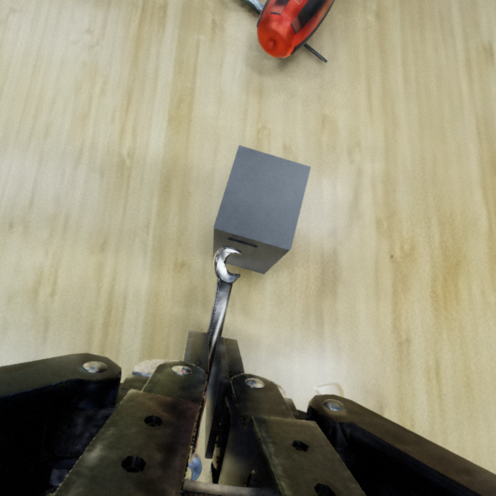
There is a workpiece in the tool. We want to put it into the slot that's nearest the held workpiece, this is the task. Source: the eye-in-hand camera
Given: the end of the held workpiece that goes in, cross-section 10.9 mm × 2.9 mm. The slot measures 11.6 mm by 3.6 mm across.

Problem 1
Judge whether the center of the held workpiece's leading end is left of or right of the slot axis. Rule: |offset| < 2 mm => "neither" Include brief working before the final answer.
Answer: Leading end at (232, 246), slot at (243, 242)
Gap along the axis ≈ 3.5 mm
Pushed straight in, it lands at (234, 237)
Its miss has a component of 9.3 px left
Scale that way ≈ 2.71 px/mm
Offset = 9.3 / 2.71 = 3.4 mm
Final answer: left

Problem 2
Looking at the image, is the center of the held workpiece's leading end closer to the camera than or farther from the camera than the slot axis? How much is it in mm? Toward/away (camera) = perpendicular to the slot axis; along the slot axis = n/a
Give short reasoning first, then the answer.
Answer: Leading end at (232, 246), slot at (243, 242)
Gap along the axis ≈ 3.5 mm
Pushed straight in, it lands at (234, 237)
Its miss has a component of 2.4 px closer to the camera
Scale that way ≈ 0.71 px/mm
Offset = 2.4 / 0.71 = 3.4 mm
Final answer: 3.4 mm closer

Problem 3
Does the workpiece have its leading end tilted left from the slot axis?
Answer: yes

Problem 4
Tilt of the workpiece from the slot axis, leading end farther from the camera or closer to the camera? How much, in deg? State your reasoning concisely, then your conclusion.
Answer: If it were straight, the workpiece would be seen about 76° from end-on
It's seen about 91° from end-on
Its back end leans 91 - 76 = 15° farther from the camera, so its leading end points closer to the camera
Final answer: 15° closer

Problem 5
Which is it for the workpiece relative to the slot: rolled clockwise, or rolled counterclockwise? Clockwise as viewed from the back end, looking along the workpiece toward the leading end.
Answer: clockwise
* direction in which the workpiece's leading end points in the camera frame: [0.21, -0.98, -0.01]
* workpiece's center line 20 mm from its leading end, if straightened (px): (216, 300)
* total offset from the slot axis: 4.8 mm
